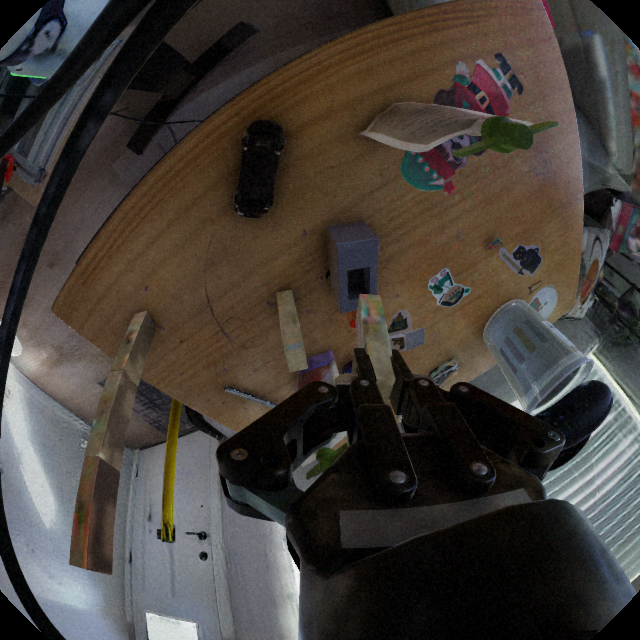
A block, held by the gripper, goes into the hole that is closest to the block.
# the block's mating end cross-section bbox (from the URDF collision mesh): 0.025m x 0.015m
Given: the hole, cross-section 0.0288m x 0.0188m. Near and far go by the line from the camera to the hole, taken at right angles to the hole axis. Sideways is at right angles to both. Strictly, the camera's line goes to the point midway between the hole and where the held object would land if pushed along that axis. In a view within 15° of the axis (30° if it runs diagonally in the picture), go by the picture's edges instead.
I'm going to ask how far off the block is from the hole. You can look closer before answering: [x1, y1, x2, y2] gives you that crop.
[310, 260, 500, 450]
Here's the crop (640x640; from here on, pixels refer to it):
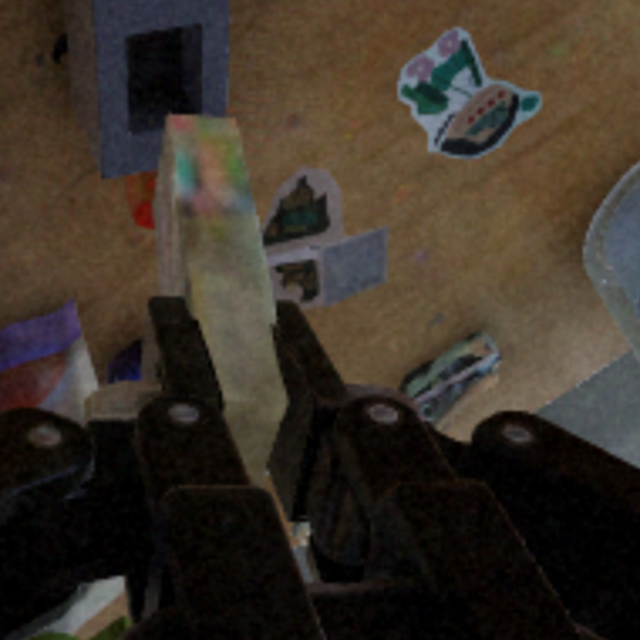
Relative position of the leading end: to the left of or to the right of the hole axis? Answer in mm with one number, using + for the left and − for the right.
3
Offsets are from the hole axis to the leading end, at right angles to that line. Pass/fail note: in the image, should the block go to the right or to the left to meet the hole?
To the right
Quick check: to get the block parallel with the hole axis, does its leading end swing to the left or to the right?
left
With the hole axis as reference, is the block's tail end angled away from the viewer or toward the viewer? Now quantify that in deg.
toward, 6°
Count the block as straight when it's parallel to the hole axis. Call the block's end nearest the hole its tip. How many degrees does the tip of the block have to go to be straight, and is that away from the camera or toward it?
6°, toward the camera
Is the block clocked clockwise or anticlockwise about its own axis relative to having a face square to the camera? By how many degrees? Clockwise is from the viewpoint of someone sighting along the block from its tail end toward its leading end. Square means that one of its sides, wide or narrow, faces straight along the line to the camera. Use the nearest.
clockwise, 15°
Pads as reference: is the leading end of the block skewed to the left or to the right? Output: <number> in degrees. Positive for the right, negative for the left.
1
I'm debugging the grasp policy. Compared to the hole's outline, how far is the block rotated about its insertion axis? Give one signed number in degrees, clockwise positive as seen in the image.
8°
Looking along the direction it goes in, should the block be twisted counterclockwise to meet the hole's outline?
Yes.
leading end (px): [193, 161]
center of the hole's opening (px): [165, 80]
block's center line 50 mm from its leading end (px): [218, 333]
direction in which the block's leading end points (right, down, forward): [0.03, -0.64, 0.77]
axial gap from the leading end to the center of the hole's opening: 31 mm
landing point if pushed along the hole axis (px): [152, 85]
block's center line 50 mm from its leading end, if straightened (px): [277, 328]
